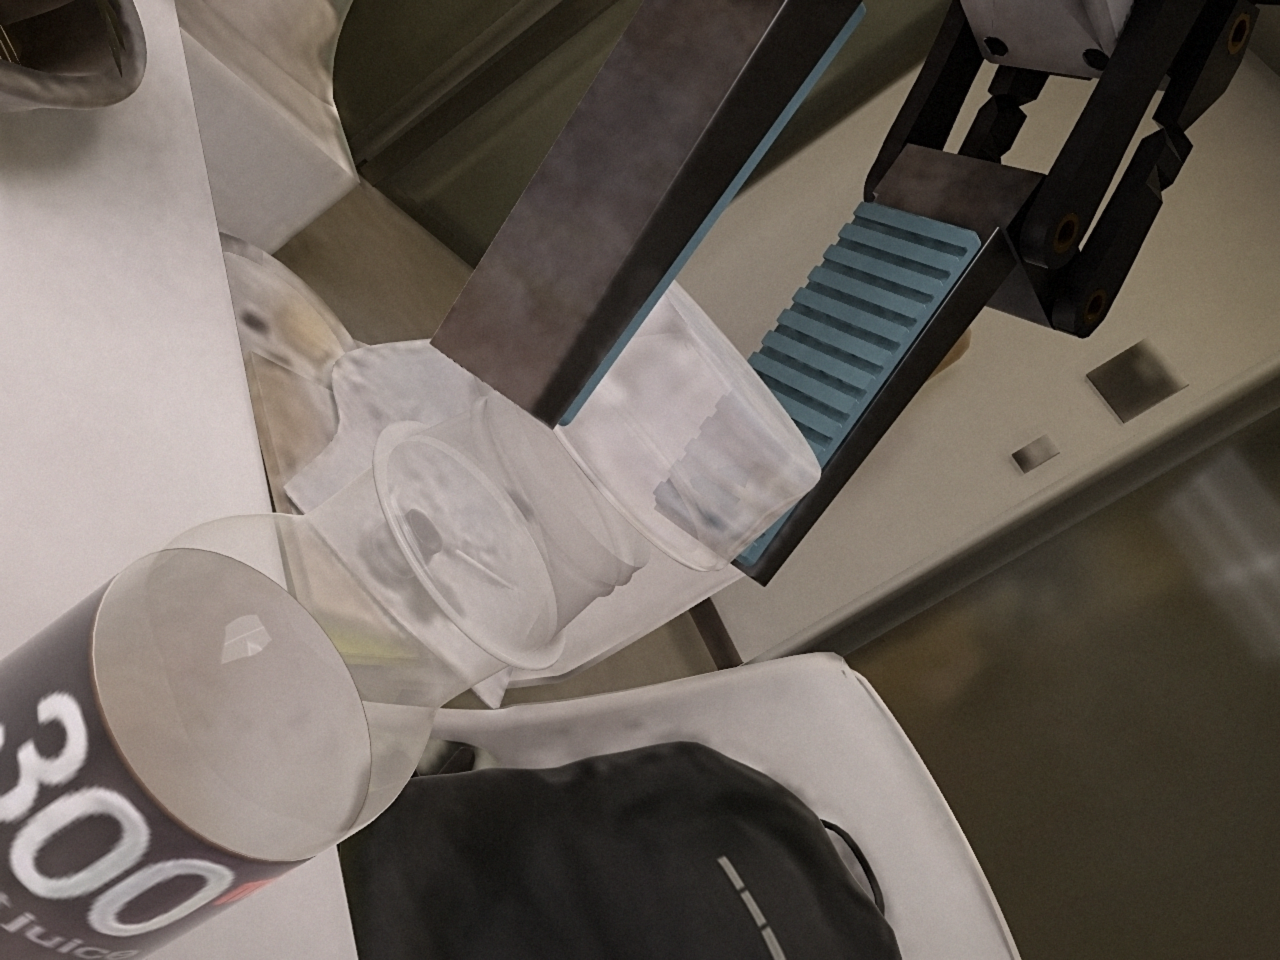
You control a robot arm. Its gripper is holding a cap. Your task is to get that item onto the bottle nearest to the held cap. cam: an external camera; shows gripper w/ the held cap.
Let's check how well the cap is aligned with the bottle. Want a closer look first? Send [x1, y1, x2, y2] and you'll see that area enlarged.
[400, 290, 880, 770]
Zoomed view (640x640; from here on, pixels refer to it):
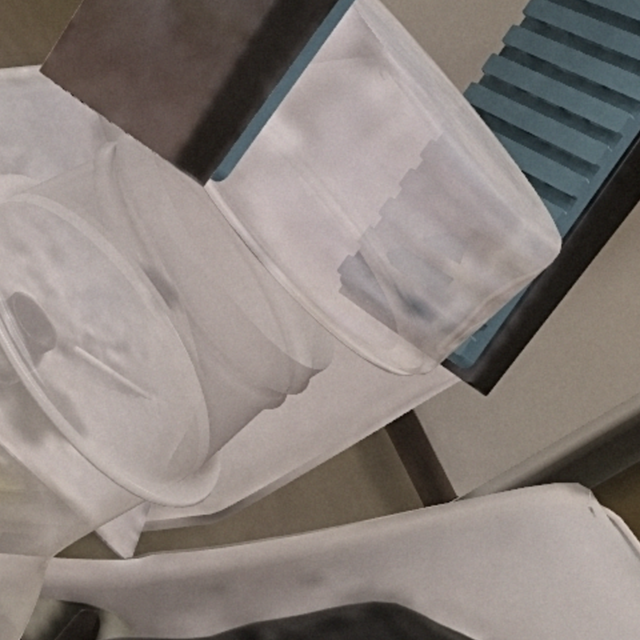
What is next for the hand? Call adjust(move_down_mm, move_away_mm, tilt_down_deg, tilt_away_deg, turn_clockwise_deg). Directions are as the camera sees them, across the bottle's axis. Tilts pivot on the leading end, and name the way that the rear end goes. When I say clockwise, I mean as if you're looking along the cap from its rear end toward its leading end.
adjust(-0.8, 1.5, 6, 0, 0)
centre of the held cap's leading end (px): [292, 218]
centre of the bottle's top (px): [223, 255]
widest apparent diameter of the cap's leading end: 413 px
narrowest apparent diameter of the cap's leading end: 97 px
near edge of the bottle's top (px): [179, 284]
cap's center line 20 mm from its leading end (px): [441, 93]
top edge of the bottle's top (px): [134, 122]
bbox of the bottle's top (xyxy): [121, 125, 315, 390]
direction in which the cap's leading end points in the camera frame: [-0.75, 0.62, 0.23]
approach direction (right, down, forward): [-0.81, 0.53, 0.23]
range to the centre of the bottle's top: 13.9 cm
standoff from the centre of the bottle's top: 8.8 mm
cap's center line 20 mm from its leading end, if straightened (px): [453, 110]
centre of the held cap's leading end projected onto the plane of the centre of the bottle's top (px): [224, 263]
